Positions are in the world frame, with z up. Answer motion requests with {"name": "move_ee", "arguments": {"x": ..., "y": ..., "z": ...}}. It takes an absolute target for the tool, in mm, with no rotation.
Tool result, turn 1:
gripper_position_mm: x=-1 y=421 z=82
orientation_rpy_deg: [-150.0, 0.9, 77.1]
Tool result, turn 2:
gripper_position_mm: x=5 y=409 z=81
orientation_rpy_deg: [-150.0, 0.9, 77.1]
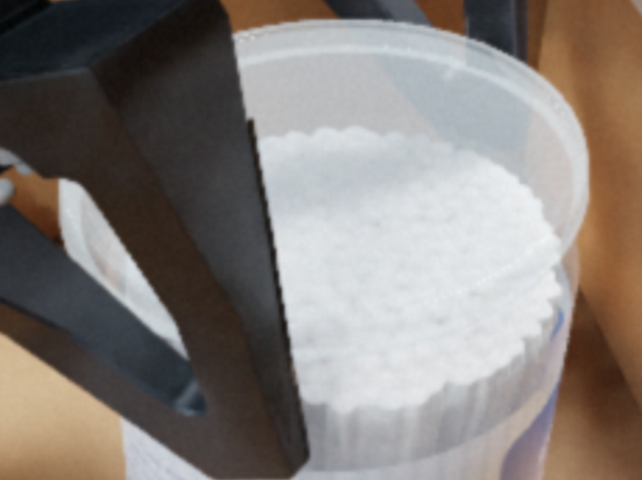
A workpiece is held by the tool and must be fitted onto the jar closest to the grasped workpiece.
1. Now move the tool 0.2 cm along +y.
{"name": "move_ee", "arguments": {"x": 5, "y": 411, "z": 81}}

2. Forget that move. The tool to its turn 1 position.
{"name": "move_ee", "arguments": {"x": -1, "y": 421, "z": 82}}
